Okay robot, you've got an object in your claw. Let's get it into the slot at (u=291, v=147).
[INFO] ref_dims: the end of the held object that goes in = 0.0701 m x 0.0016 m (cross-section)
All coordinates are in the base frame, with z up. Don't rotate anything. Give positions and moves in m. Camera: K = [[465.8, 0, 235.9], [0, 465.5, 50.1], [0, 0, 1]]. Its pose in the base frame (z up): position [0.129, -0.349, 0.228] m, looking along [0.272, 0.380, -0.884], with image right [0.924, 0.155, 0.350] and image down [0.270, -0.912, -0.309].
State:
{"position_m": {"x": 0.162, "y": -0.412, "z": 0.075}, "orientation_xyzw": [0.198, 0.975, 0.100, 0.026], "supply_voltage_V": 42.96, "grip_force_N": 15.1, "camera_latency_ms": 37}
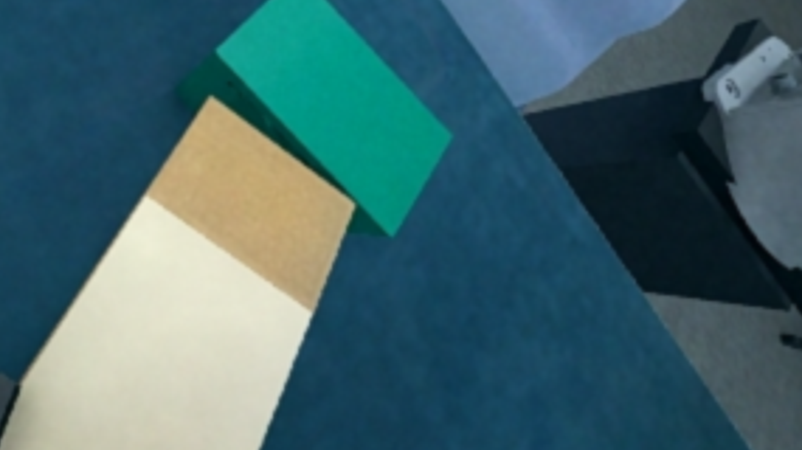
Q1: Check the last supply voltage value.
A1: 42.96 V

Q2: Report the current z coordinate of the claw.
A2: 0.075
